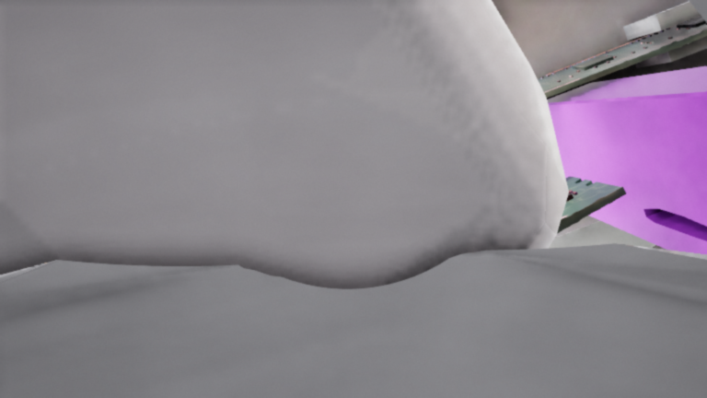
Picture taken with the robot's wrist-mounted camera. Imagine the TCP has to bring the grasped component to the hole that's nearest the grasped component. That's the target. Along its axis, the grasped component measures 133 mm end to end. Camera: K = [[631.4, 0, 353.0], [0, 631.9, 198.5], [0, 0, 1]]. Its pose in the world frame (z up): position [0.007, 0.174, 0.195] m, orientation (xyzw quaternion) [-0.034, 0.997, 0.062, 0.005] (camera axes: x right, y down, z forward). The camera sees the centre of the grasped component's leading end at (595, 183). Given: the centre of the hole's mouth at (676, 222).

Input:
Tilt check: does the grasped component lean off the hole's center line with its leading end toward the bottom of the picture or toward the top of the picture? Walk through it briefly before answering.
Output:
Leading end at (595, 183)
10 mm back along its center line: (557, 204)
If it were straight, that would be at (554, 199)
The difference has a component of 6.6 px toward the bottom of the picture
At about 4.32 px/mm, that's 6.6 / 4.32 = 1.5 mm
Its back end leans asin(1.5 / 10) = 9° that way, so its leading end points toward the top of the picture
Answer: Up
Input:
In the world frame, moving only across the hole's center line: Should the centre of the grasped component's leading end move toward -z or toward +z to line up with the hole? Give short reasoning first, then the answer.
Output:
Move toward the bottom of the picture ≈ 14.6 mm, along [-0.41, 0.87, 0.27]
Move further from the camera ≈ -3.5 mm, along [-0.11, 0.24, -0.96]
z: 14.6 × 0.27 + -3.5 × -0.96 = 7.3 mm
Answer: +z
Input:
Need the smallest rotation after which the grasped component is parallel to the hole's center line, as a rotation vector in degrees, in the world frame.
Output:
[-1, 2, -8]
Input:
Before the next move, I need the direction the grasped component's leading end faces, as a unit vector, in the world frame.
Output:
[-0.83, -0.55, -0.04]
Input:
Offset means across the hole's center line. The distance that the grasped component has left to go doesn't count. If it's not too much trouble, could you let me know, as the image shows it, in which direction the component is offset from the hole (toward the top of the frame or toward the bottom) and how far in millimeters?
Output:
Toward the top of the frame, 14.6 mm
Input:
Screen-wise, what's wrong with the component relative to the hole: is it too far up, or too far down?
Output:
It's too far up on the screen.
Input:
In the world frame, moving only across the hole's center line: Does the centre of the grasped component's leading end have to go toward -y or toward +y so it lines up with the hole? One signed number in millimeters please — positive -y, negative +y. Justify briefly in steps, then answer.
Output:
Move toward the bottom of the picture ≈ 14.6 mm, along [-0.41, 0.87, 0.27]
Move further from the camera ≈ -3.5 mm, along [-0.11, 0.24, -0.96]
y: 14.6 × 0.87 + -3.5 × 0.24 = 11.9 mm
Answer: -11.9
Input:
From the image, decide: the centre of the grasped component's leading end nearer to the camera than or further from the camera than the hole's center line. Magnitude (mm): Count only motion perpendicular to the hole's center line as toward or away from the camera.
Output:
Further, 3.5 mm
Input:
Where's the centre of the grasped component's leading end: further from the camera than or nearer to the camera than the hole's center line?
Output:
Further
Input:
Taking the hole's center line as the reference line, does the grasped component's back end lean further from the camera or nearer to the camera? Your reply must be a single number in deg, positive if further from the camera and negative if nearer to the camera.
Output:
0
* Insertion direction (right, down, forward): [0.93, -0.36, -0.06]
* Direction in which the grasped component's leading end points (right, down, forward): [0.87, -0.49, -0.03]
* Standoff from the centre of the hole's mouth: 11.9 mm
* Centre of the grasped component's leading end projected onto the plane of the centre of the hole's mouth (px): (643, 165)
